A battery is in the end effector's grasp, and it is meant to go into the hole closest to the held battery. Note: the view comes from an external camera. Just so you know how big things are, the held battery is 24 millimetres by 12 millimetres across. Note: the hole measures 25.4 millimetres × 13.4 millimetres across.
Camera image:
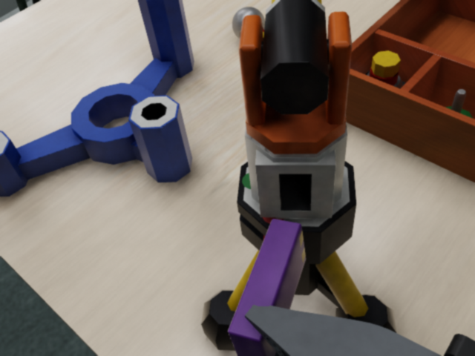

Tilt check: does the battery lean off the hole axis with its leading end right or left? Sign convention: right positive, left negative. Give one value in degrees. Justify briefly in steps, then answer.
Leading end at (289, 238)
30 mm back along its center line: (266, 304)
If it were straight, that would be at (288, 308)
The difference has a component of 22.3 px left
At about 2.79 px/mm, that's 22.3 / 2.79 = 8.0 mm
Its tail end leans asin(8.0 / 30) = 15° that way, so its leading end points right
Final answer: 15
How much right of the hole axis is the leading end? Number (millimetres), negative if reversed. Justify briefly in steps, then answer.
Leading end at (289, 238), hole at (295, 193)
Gap along the axis ≈ 22.7 mm
Pushed straight in, it lands at (290, 193)
Its miss has a component of 4.7 px left
Scale that way ≈ 2.37 px/mm
Offset = 4.7 / 2.37 = 2.0 mm
Final answer: -2.0
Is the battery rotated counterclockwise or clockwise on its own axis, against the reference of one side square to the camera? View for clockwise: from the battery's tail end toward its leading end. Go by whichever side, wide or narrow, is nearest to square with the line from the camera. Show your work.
Across its leading end, its midline runs from (275, 235) to (304, 241)
Square to the camera, that would run from (275, 232) to (304, 243)
So it's rolled about 17° counterclockwise
Final answer: Counterclockwise
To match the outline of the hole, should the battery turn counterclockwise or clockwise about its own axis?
Clockwise
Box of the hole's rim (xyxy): [278, 173, 312, 211]
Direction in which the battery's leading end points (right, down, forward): [0.35, -0.72, 0.60]
